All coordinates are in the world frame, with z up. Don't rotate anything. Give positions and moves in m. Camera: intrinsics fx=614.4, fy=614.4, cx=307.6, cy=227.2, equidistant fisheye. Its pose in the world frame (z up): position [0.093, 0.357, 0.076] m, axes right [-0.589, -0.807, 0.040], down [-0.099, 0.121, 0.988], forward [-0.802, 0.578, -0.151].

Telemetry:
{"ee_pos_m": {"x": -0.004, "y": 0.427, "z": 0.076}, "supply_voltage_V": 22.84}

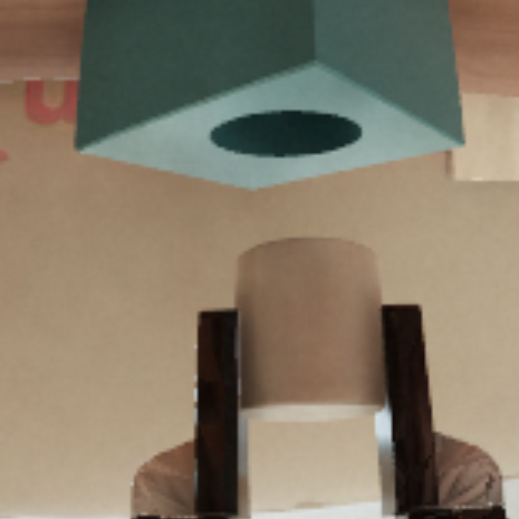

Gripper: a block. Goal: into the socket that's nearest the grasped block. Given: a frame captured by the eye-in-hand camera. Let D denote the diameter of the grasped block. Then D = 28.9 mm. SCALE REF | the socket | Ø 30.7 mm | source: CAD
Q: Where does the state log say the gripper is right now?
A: {"x": -0.004, "y": 0.427, "z": 0.076}
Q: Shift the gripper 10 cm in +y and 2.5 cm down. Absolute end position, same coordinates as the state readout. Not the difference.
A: {"x": -0.004, "y": 0.527, "z": 0.051}
